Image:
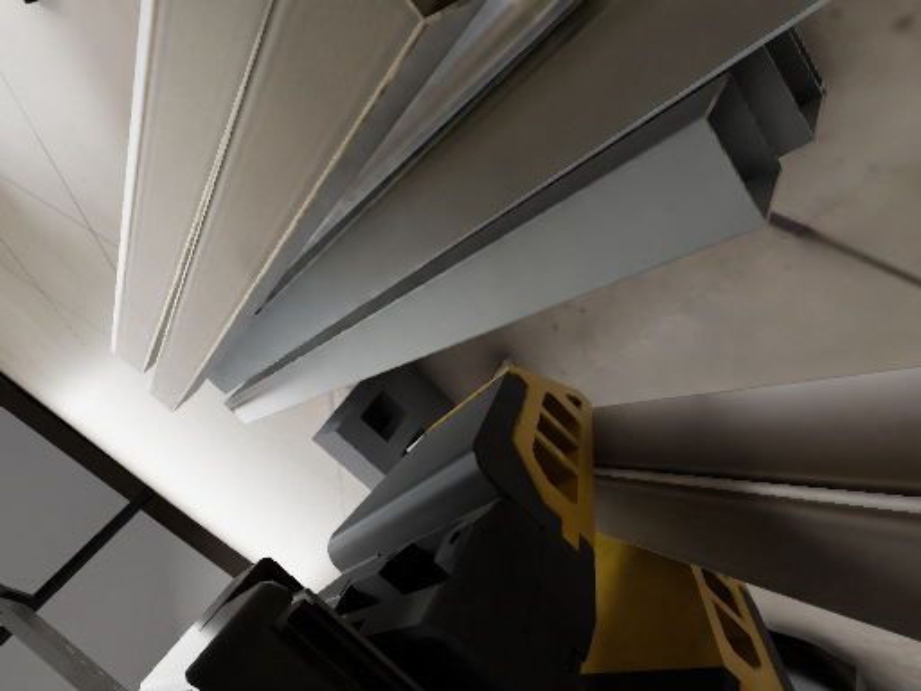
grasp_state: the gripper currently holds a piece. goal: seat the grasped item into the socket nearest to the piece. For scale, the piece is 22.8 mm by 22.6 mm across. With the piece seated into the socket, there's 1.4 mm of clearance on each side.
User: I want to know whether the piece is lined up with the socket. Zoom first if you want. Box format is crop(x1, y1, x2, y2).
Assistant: crop(340, 340, 520, 520)
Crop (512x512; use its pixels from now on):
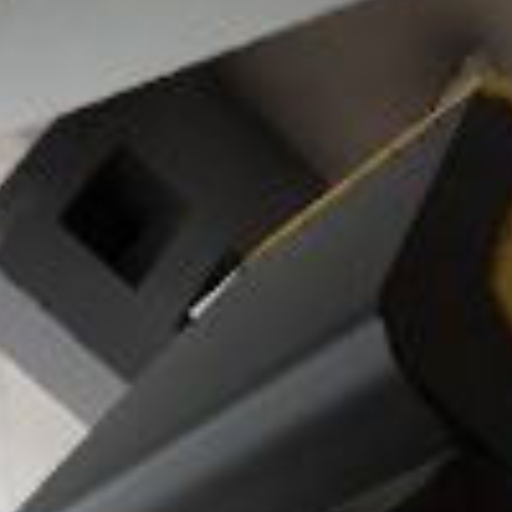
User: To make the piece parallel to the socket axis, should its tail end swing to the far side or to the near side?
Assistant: Far side
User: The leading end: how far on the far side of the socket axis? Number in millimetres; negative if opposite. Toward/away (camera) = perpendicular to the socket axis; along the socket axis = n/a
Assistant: -0.4
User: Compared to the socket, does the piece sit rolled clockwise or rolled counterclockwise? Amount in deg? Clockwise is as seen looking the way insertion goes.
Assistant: Clockwise, 10°
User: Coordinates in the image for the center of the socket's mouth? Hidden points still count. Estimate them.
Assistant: (239, 319)
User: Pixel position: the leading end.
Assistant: (255, 317)
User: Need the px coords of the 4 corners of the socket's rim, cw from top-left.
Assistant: (230, 245), (301, 311), (248, 394), (173, 326)
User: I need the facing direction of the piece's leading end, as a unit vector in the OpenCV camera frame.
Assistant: [-0.26, 0.18, 0.95]
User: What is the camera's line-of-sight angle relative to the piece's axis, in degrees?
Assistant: 11°
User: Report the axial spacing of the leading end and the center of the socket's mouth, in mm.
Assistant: 8.3 mm
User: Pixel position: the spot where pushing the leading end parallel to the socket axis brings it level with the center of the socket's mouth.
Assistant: (238, 320)
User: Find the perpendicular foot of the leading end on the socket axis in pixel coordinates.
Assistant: (256, 315)
